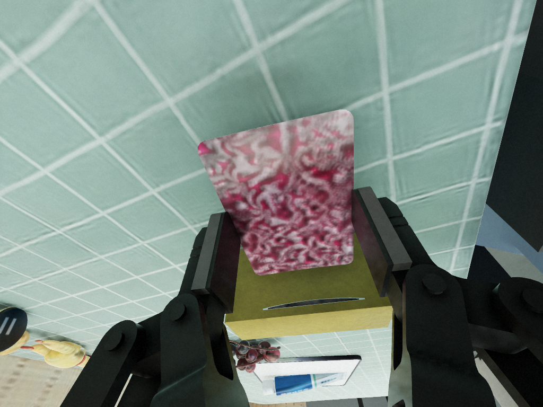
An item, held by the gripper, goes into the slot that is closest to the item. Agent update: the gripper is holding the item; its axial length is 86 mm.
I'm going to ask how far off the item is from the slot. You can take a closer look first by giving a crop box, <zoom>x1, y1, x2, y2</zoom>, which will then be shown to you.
<zoom>140, 90, 450, 400</zoom>
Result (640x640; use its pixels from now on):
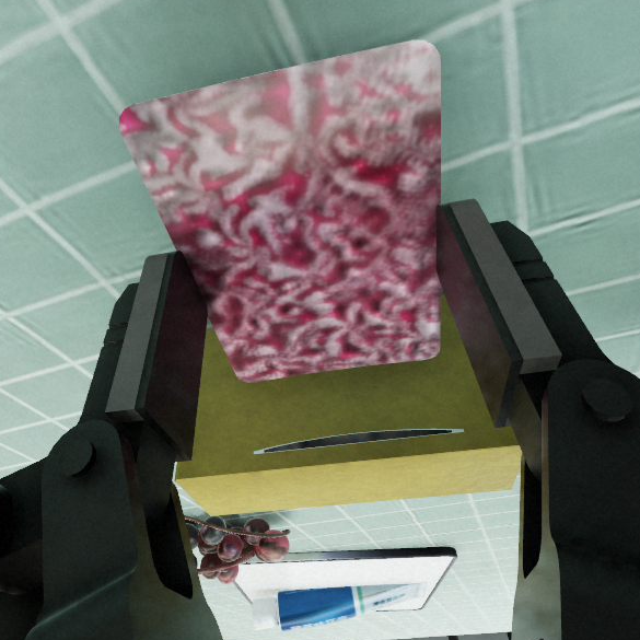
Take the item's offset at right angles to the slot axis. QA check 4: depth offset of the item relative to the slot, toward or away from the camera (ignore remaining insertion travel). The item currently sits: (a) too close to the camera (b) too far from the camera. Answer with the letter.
b
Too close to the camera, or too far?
Too far.
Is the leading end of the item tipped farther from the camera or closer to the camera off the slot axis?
Closer
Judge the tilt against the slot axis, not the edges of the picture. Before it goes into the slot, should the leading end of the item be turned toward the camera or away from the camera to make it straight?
away
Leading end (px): [337, 370]
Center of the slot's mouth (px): [354, 438]
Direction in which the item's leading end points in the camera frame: [0.22, 0.76, 0.61]
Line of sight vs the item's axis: 34°
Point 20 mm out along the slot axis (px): [348, 409]
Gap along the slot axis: 28.5 mm
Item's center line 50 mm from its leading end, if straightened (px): [308, 248]
